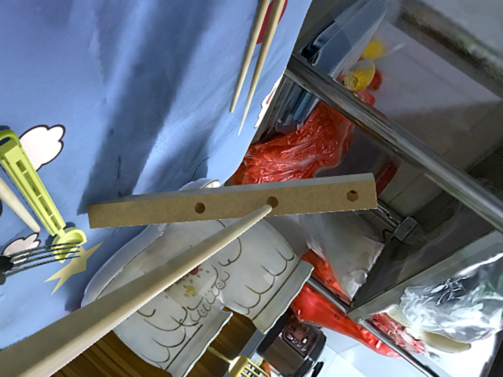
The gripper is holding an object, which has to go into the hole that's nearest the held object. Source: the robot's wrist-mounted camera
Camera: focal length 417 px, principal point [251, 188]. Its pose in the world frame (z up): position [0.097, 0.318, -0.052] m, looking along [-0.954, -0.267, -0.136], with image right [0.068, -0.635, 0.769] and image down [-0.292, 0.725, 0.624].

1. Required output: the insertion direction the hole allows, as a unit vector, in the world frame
[-0.87, -0.49, 0.00]

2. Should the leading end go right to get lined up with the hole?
no

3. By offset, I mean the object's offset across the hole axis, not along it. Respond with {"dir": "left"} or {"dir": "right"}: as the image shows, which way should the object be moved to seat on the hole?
{"dir": "left"}

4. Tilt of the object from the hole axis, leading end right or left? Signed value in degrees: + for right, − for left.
+3.0

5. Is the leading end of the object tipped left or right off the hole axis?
right

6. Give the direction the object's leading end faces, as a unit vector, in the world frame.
[-0.84, -0.54, 0.03]

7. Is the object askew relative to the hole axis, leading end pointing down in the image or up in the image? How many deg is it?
up, 1.4 degrees

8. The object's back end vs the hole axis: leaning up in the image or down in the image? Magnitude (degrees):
down, 1.4 degrees

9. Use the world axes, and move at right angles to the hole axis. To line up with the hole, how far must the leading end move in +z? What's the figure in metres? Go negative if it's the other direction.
-0.002

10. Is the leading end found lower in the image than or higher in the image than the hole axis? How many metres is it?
higher, 0.001 m

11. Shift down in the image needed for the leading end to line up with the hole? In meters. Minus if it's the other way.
+0.001

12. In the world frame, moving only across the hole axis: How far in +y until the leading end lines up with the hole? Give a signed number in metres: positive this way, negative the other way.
+0.002

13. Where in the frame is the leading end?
[268, 207]

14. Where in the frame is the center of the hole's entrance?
[272, 202]

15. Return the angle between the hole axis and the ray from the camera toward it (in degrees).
14.3 degrees

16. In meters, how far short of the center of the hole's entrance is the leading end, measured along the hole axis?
Hard to tell from nearly end-on: roughly 0.014 to 0.040 m. A side view would settle it.

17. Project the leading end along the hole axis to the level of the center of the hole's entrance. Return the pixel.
[277, 201]
